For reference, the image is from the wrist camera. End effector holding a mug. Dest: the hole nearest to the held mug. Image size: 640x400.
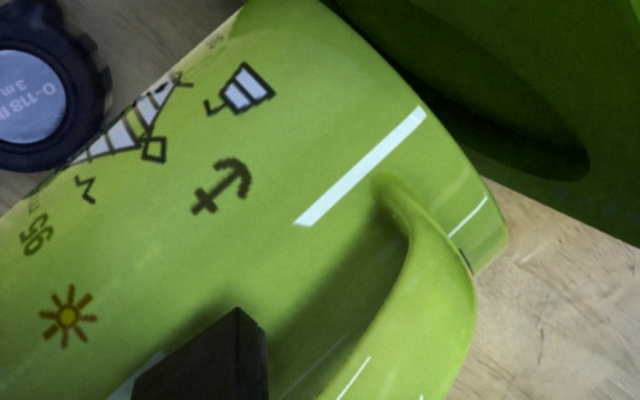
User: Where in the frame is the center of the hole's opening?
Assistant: (430, 84)

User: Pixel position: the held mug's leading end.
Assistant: (384, 120)

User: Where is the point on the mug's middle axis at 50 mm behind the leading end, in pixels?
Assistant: (231, 257)

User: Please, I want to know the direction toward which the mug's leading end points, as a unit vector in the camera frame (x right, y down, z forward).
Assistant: [0.75, -0.67, 0.02]

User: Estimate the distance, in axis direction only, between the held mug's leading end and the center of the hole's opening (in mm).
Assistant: 14.9 mm

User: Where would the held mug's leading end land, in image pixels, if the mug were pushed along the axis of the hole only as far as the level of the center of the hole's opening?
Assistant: (419, 70)

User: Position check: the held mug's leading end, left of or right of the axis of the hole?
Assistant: Left

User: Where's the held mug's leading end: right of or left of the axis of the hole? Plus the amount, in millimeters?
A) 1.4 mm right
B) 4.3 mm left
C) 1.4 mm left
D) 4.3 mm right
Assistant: B

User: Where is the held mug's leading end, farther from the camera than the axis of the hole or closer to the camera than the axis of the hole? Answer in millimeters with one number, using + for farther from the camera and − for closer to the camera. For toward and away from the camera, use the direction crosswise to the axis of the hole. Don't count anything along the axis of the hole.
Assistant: -4.7

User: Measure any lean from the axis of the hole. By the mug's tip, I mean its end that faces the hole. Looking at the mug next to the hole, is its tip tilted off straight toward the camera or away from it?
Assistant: Its tip is tilted off away from the camera.

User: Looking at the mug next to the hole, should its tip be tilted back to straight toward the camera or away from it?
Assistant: Its tip should be tilted back toward the camera.
